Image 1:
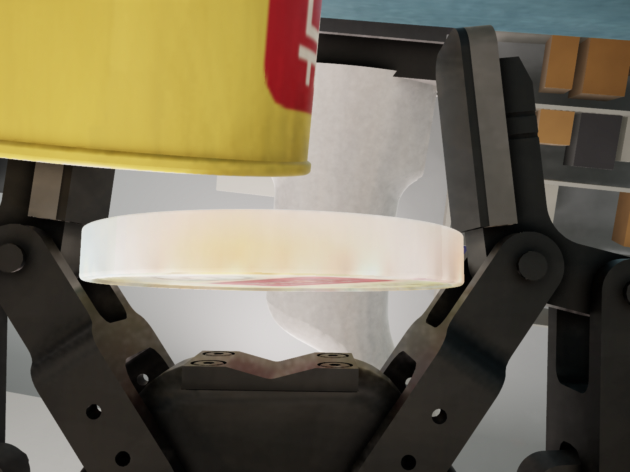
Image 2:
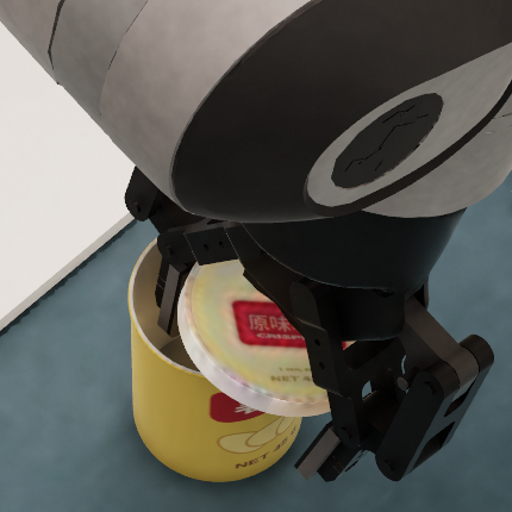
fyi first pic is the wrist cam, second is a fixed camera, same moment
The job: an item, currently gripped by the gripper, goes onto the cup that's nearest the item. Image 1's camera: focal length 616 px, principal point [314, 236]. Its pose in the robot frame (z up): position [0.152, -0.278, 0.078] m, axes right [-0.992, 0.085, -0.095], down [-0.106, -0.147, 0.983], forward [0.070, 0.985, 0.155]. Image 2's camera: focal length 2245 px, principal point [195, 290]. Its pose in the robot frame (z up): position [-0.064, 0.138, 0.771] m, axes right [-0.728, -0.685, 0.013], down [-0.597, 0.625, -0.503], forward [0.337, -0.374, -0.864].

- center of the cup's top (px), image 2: [223, 294]
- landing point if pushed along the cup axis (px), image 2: [274, 349]
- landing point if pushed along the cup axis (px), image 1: [282, 171]
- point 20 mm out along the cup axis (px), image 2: [224, 265]
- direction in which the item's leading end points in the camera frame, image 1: [0.01, -0.99, 0.12]
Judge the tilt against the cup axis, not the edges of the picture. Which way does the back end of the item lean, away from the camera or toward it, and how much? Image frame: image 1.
Toward the camera, 17 degrees.
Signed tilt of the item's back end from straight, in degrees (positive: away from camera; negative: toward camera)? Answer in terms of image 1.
-17°
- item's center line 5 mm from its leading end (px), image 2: [280, 322]
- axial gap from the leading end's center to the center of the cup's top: 13.2 mm
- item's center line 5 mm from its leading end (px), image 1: [275, 264]
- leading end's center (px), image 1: [276, 238]
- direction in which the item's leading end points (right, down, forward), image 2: [-0.27, 0.59, 0.76]
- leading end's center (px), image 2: [276, 330]
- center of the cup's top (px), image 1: [132, 157]
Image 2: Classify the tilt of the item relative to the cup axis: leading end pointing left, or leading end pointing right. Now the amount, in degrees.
14 degrees left
